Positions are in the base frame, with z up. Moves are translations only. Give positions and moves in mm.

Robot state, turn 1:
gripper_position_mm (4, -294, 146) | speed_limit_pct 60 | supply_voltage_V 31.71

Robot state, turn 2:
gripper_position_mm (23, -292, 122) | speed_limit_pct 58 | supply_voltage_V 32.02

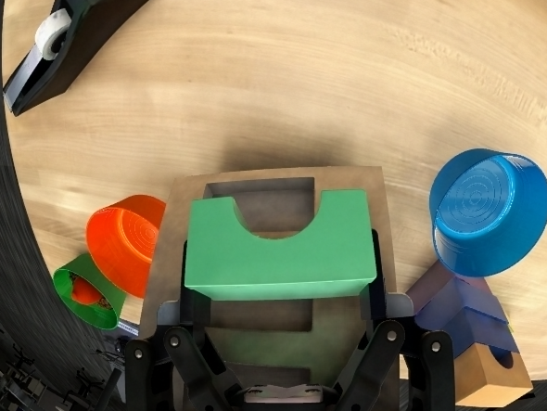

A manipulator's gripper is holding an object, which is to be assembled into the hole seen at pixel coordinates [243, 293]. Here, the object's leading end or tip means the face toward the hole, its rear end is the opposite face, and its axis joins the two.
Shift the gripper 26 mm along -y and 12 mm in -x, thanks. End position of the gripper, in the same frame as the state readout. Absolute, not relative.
(11, -318, 122)
